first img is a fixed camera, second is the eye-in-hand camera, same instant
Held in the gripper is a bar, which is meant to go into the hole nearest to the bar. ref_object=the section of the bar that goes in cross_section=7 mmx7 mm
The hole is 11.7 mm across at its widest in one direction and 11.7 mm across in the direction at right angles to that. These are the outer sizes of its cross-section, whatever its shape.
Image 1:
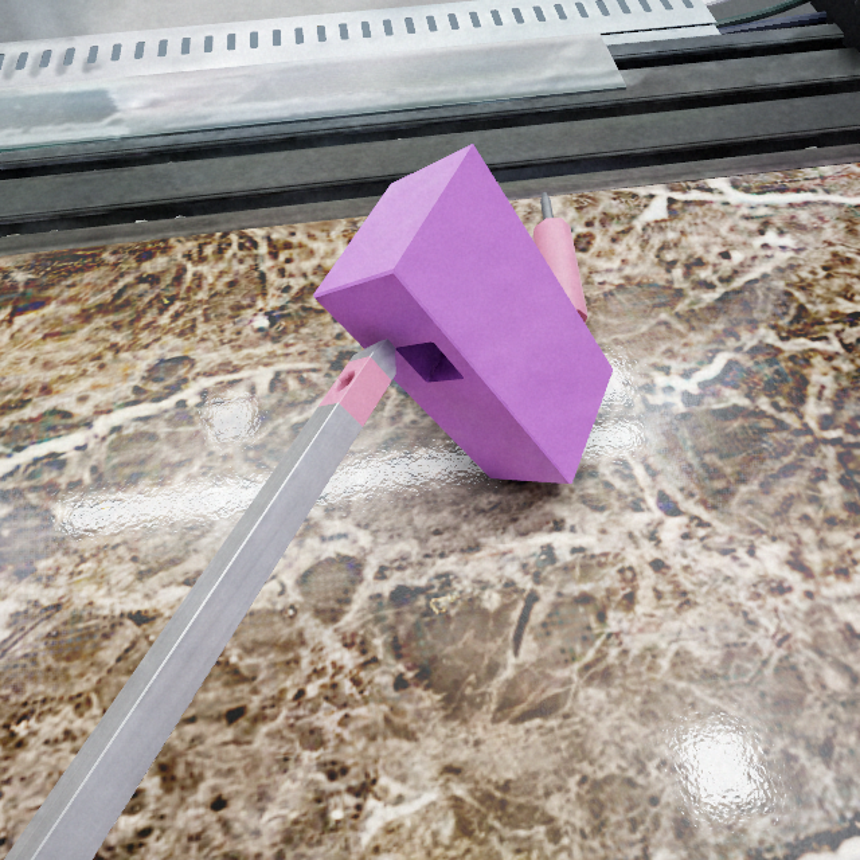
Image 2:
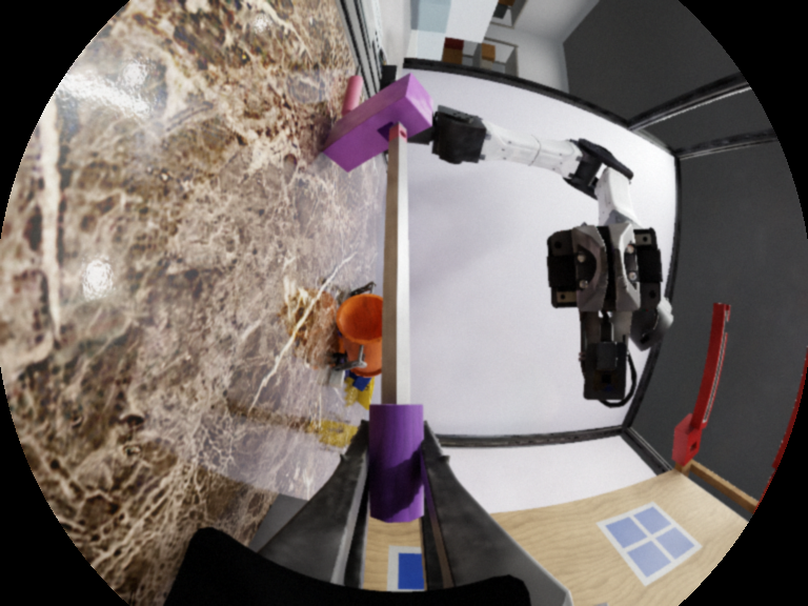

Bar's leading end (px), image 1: [388, 344]
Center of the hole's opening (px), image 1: [429, 363]
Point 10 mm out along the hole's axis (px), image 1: [409, 400]
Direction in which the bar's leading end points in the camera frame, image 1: [0.42, -0.76, 0.50]
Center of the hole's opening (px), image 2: [389, 132]
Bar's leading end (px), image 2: [398, 123]
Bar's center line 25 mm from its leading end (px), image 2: [397, 148]
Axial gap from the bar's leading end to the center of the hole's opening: 2.2 mm
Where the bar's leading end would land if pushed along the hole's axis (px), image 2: [398, 121]
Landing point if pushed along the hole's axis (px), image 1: [393, 335]

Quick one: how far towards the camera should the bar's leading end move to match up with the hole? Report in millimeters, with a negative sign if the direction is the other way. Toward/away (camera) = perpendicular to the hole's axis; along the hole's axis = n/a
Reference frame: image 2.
-8.9
